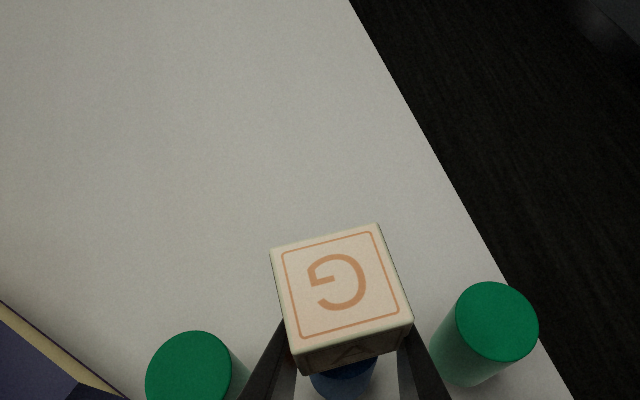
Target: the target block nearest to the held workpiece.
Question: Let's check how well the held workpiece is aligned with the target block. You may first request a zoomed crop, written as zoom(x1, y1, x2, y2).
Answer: zoom(240, 190, 450, 400)
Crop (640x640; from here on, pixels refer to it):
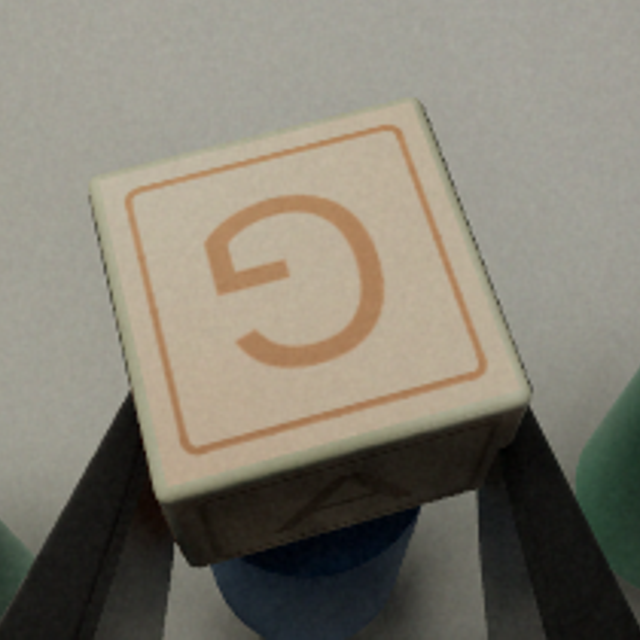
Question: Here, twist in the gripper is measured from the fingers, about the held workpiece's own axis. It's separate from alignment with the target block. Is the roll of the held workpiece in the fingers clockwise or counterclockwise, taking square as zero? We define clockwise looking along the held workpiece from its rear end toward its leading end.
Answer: Counterclockwise
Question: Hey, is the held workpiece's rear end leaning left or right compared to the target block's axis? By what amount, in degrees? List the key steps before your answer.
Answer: Leading end at [303, 386]
20 mm back along its center line: [305, 316]
If it were straight, that would be at [303, 317]
The difference has a component of 2.9 px right
At about 11.77 px/mm, that's 2.9 / 11.77 = 0.2 mm
Its rear end leans asin(0.2 / 20) = 1° that way, so its leading end points left
Final answer: 1° right
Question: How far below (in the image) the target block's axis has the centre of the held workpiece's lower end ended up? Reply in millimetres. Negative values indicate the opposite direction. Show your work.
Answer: Leading end at [303, 386], target block at [304, 437]
Gap along the axis ≈ 18.2 mm
Pushed straight on, it lands at [303, 435]
Its miss has a component of 2.5 px up in the image
Scale that way ≈ 9.25 px/mm
Offset = 2.5 / 9.25 = 0.3 mm
Final answer: -0.3
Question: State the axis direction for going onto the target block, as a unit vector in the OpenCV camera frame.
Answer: [0.04, 0.52, 0.85]
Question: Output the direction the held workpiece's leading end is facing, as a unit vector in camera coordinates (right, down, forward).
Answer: [0.03, 0.53, 0.85]
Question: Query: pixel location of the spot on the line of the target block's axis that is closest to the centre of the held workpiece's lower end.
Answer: [303, 389]
